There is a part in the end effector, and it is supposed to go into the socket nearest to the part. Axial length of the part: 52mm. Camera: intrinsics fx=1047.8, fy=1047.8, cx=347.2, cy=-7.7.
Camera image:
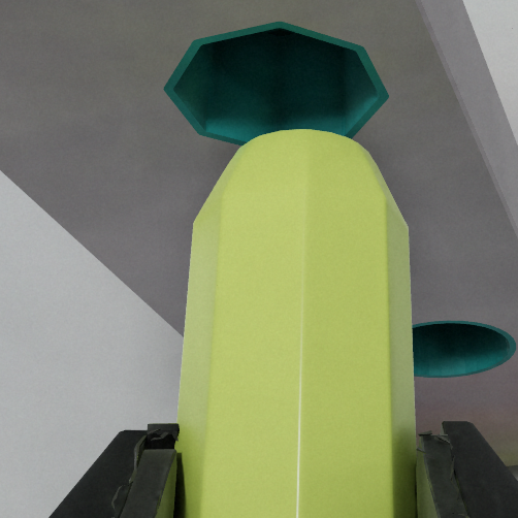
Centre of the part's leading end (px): (303, 157)
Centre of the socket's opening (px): (277, 93)
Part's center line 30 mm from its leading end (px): (295, 498)
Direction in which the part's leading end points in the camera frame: [0.00, -0.83, 0.56]
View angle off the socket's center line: 54.3 deg
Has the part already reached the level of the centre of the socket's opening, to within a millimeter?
No
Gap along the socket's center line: 7.2 mm
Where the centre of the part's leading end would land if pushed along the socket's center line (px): (304, 96)
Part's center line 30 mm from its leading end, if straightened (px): (296, 487)
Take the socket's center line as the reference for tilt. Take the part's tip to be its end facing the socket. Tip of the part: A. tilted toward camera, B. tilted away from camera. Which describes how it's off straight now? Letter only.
A
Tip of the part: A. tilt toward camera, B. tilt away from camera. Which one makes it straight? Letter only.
B
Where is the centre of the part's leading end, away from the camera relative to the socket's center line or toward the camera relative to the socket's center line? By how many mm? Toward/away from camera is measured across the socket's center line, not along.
Away, 0.4 mm
